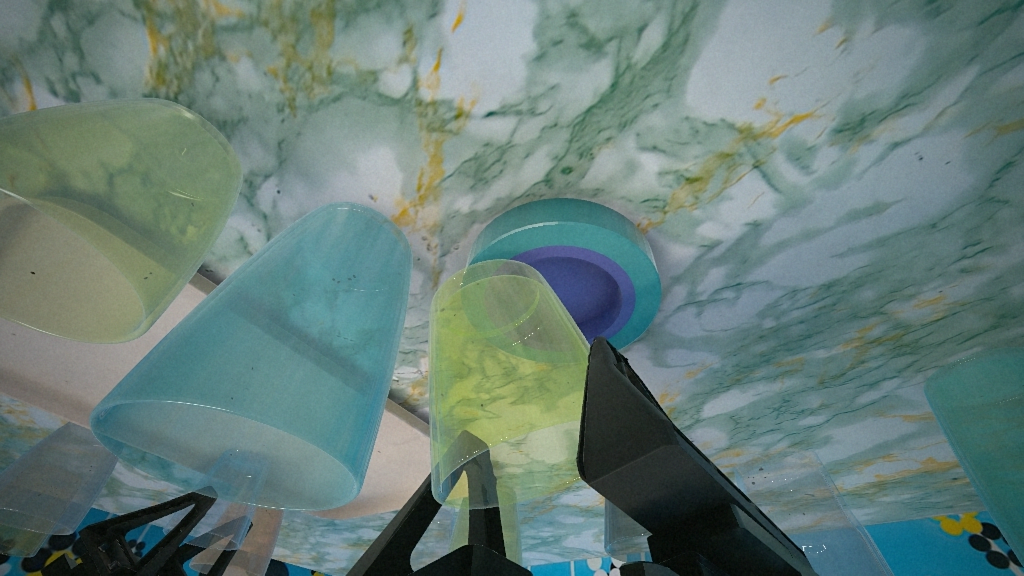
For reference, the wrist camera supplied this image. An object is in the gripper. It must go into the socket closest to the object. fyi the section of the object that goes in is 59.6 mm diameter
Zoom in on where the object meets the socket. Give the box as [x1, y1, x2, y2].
[190, 136, 630, 576]
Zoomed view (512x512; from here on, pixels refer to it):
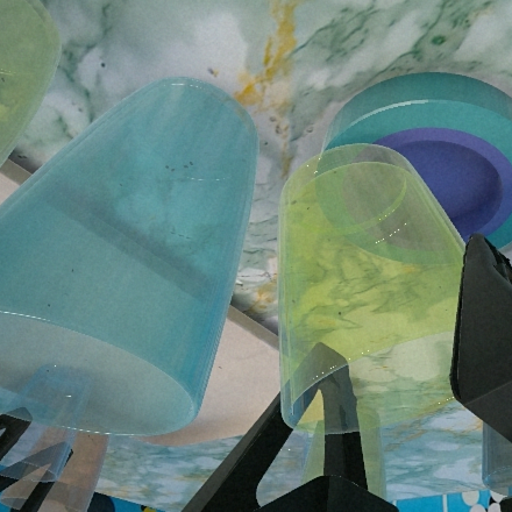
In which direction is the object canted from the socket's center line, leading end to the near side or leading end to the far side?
near side
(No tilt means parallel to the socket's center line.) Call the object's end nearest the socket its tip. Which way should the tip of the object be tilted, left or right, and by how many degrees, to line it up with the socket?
Right, 20 degrees
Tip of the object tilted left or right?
Left
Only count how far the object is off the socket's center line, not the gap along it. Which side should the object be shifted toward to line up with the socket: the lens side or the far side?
the far side
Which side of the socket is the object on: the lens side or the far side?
the lens side
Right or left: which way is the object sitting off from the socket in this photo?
left
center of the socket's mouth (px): [428, 196]
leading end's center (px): [347, 191]
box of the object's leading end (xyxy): [279, 140, 411, 232]
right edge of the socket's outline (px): [501, 202]
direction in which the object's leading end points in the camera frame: [-0.27, -0.72, 0.64]
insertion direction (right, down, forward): [0.07, -0.68, 0.73]
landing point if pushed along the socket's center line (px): [350, 175]
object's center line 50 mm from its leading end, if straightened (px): [329, 298]
